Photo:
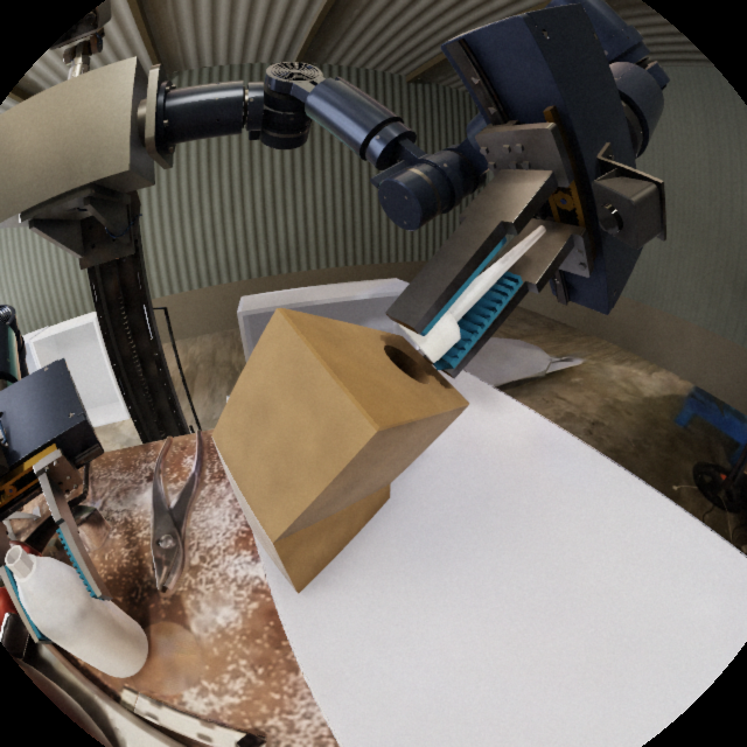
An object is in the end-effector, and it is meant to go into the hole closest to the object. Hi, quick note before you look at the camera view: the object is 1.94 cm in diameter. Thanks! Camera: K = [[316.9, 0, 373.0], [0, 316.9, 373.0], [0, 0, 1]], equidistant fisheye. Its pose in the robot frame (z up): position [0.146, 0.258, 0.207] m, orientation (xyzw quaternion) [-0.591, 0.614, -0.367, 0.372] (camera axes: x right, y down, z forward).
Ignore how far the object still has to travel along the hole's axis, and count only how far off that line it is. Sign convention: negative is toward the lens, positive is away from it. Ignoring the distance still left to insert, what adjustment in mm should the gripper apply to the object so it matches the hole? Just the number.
-3
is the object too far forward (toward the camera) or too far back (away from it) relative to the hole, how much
too far back, 3 mm
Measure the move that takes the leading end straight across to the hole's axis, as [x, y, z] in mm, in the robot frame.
[-3.4, -0.9, -0.6]
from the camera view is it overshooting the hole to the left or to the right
to the left
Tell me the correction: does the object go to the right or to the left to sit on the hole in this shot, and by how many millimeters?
To the right, 2 millimeters
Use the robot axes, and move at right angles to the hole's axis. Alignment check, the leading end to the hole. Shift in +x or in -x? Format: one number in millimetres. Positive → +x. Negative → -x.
-3
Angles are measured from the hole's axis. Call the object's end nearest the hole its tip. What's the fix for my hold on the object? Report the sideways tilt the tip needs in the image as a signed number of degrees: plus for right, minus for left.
9°
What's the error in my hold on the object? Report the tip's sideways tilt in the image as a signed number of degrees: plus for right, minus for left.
-9°
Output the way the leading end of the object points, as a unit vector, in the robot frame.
[-0.16, 0.76, -0.63]
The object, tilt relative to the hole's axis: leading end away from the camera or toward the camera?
Toward
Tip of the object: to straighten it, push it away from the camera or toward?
Away
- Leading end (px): [416, 343]
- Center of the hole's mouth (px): [407, 364]
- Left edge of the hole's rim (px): [384, 345]
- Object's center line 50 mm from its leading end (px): [511, 257]
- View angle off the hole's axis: 74 degrees
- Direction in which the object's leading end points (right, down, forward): [-0.74, 0.66, 0.13]
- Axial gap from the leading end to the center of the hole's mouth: 7 mm
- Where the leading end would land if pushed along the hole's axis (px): [403, 358]
